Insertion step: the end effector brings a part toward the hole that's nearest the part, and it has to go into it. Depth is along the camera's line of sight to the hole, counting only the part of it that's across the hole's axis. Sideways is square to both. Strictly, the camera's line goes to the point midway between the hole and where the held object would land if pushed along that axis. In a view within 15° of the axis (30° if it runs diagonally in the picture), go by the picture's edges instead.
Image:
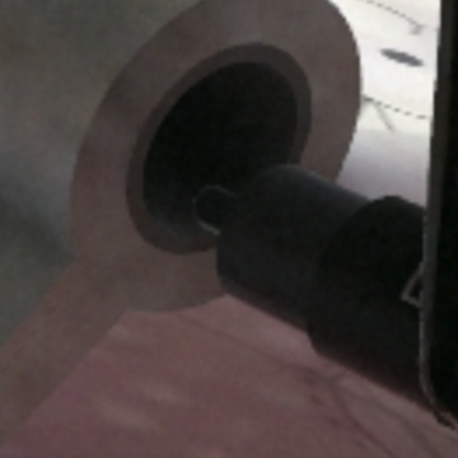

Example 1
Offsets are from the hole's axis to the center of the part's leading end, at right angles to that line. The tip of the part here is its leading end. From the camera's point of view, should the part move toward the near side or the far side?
Toward the far side.

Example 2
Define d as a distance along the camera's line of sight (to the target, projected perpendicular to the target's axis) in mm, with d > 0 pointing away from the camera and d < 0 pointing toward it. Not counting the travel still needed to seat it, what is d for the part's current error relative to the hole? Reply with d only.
-1.2

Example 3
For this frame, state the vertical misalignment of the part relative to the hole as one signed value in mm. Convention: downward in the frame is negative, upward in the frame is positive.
-4.4 mm

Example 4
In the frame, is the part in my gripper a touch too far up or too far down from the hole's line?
down

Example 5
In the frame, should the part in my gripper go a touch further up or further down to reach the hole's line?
up

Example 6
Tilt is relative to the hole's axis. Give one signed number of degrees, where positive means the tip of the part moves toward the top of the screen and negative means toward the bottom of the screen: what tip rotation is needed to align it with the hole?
9

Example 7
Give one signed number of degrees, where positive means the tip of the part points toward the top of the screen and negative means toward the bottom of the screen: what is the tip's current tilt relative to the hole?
-9

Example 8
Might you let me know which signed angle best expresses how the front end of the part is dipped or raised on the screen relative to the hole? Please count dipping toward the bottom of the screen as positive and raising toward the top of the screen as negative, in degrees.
+9°
